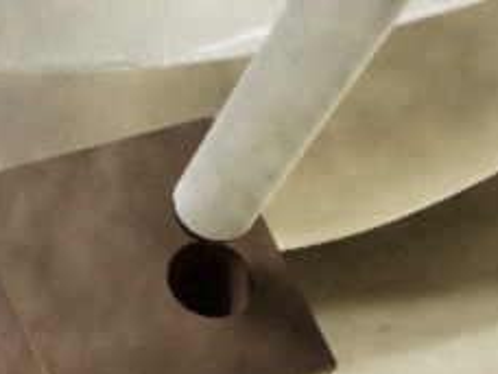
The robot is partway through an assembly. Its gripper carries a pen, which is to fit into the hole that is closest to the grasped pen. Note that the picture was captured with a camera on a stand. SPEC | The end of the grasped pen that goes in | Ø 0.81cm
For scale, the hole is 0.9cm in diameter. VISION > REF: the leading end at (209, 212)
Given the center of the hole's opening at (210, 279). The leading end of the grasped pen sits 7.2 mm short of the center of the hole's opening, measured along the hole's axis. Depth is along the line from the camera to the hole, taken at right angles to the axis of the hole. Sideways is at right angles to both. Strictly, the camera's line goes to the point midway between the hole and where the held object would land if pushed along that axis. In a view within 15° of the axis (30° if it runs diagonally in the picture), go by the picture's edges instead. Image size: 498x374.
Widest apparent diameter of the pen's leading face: 84 px
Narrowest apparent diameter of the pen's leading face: 69 px
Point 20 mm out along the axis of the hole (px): (288, 155)
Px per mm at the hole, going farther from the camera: 8.3
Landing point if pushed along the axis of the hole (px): (185, 253)
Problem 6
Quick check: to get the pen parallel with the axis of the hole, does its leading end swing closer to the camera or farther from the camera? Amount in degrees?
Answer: Closer, 1°
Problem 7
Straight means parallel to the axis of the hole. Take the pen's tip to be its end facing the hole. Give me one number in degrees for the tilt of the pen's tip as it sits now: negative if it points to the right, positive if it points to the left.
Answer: +2°
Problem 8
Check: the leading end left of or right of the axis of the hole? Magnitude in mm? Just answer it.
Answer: Left, 4 mm
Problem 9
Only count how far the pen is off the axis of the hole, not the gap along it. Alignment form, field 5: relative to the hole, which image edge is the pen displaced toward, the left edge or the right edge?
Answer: Left edge
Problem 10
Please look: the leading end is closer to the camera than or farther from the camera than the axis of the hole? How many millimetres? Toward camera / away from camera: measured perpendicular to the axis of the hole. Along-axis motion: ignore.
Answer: Farther, 1 mm
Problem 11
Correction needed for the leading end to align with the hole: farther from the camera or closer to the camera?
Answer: Closer
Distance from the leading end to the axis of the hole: 4 mm
